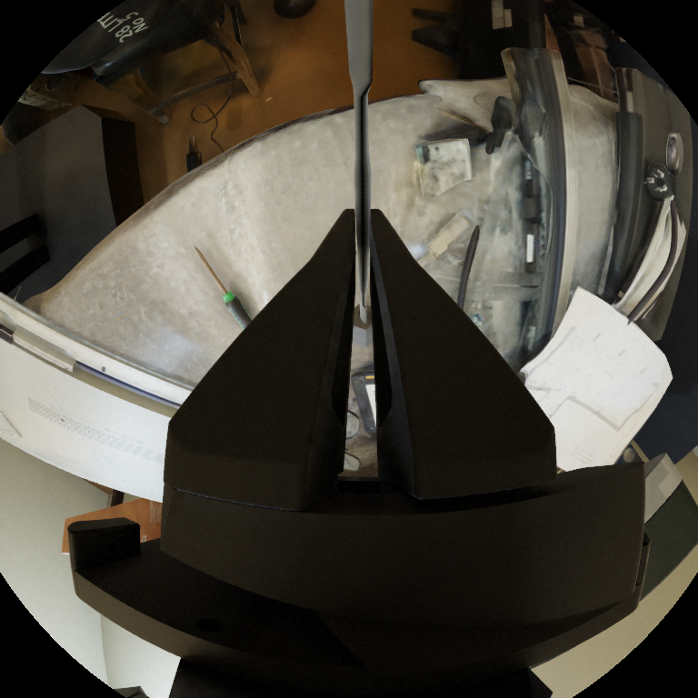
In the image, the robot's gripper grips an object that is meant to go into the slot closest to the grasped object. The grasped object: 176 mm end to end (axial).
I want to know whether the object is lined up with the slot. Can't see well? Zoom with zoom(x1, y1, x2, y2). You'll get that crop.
zoom(310, 260, 410, 360)
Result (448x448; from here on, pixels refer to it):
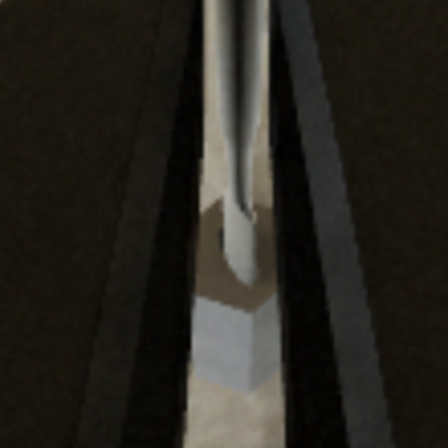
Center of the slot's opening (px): (238, 252)
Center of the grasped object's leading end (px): (239, 275)
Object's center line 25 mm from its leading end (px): (239, 215)
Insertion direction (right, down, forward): [0.05, 0.27, 0.96]
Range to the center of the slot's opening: 18.0 cm
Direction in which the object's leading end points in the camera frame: [0.05, 0.20, 0.98]
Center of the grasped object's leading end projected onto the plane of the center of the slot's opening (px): (239, 276)
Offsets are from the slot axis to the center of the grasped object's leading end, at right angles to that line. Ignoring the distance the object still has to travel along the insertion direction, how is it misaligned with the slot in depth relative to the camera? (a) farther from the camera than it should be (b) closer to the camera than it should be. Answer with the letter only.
b
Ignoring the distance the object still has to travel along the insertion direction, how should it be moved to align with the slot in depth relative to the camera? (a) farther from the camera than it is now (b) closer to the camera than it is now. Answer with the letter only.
a
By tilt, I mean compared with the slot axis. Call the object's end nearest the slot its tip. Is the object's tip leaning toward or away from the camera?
It's leaning away from the camera.
